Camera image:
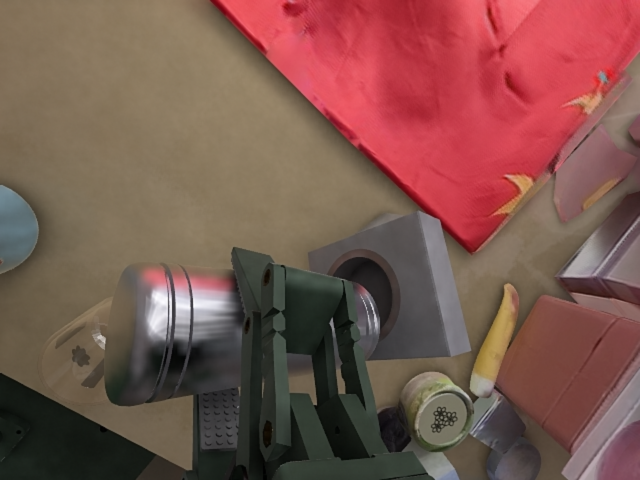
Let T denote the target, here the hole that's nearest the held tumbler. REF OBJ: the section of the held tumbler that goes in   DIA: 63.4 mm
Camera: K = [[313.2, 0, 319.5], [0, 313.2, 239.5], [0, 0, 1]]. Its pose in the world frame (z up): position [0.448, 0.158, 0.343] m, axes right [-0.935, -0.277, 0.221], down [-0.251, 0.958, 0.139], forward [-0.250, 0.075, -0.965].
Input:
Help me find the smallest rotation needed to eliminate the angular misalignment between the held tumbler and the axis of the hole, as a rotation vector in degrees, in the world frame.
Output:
[0, -4, -1]

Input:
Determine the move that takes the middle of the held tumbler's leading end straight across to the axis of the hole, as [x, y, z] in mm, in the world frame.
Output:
[6.5, -16.2, -11.0]

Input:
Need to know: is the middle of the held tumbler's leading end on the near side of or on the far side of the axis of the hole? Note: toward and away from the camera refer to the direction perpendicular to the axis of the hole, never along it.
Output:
near side

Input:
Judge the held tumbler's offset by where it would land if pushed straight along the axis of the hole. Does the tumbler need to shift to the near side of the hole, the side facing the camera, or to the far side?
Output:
far

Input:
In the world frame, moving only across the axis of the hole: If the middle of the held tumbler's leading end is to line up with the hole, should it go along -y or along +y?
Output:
-y

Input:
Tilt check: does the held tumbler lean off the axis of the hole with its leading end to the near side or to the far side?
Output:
near side

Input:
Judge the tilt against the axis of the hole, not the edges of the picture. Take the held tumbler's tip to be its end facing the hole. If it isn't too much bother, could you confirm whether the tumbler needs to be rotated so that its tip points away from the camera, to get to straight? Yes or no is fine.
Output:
Yes

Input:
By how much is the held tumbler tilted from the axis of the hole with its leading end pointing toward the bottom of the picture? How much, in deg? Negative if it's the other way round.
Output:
0.9

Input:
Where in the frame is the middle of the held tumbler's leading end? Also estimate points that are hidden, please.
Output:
[348, 322]

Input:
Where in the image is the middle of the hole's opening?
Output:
[357, 296]

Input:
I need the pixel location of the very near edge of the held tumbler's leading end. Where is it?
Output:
[381, 323]

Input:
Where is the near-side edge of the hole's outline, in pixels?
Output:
[392, 294]

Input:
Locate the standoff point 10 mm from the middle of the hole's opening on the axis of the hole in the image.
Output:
[349, 296]

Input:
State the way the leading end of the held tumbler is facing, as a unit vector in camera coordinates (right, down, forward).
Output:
[0.74, 0.15, 0.66]

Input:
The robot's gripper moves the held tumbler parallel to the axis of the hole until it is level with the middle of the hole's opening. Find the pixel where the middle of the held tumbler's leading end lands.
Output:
[363, 321]

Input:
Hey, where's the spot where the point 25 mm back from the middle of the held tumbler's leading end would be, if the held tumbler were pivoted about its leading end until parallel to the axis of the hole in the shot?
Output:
[326, 323]

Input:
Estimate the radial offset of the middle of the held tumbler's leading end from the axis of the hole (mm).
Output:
21
